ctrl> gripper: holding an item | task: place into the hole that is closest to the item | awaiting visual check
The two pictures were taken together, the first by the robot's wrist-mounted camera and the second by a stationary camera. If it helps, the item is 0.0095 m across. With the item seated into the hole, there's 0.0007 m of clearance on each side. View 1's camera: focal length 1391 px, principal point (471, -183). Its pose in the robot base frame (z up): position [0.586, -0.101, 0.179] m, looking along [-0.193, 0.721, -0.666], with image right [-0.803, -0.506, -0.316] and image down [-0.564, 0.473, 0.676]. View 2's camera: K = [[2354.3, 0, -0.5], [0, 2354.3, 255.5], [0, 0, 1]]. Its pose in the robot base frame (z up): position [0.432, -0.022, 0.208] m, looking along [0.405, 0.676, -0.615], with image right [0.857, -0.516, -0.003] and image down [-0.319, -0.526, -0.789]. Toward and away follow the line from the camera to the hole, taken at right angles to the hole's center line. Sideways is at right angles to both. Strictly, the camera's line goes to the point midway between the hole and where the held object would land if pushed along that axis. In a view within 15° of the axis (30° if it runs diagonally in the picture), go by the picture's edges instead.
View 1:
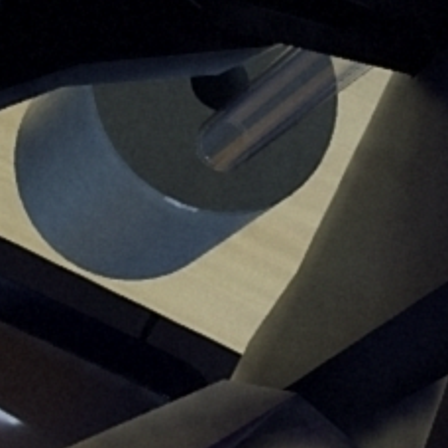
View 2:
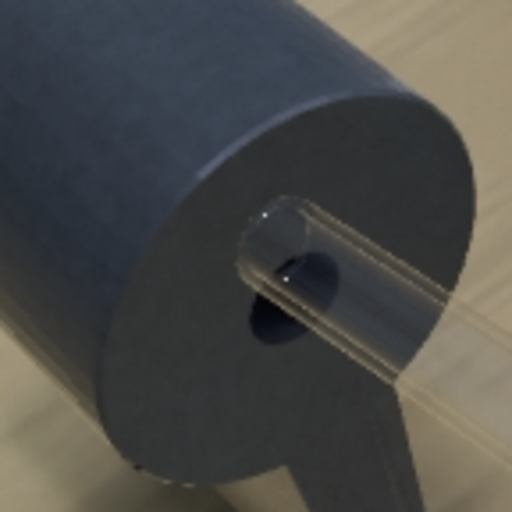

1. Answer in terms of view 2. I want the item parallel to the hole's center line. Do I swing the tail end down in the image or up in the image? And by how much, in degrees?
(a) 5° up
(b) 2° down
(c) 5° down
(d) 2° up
c

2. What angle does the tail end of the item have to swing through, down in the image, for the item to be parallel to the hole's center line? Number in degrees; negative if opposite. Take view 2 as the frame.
5

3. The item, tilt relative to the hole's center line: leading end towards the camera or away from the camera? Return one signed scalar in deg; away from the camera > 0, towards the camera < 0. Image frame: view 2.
3

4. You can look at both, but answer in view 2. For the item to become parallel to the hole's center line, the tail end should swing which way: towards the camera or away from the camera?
away

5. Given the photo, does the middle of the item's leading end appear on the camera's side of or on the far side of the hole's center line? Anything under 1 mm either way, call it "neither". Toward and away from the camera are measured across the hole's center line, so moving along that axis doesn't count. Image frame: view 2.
camera's side

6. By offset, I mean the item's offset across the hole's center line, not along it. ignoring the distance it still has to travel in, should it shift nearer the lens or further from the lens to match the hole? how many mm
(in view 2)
further from the lens, 11.5 mm
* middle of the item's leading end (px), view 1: (222, 143)
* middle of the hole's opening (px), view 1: (219, 80)
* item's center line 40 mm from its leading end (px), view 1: (304, 77)
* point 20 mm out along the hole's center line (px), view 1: (265, 39)
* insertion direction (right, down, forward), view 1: [-0.51, 0.47, 0.72]
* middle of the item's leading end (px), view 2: (275, 240)
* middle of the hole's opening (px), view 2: (295, 298)
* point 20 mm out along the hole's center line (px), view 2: (425, 415)
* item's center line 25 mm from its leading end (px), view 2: (458, 364)
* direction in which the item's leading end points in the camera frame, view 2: [-0.55, -0.43, 0.72]
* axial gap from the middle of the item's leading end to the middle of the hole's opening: 2.4 mm
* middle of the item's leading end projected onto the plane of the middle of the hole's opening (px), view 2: (260, 227)
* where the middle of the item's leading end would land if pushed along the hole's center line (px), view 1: (217, 147)

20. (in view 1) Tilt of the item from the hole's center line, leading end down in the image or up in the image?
up

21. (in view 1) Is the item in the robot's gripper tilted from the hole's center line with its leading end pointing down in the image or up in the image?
up

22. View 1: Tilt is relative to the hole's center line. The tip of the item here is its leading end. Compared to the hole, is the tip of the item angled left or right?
Right.
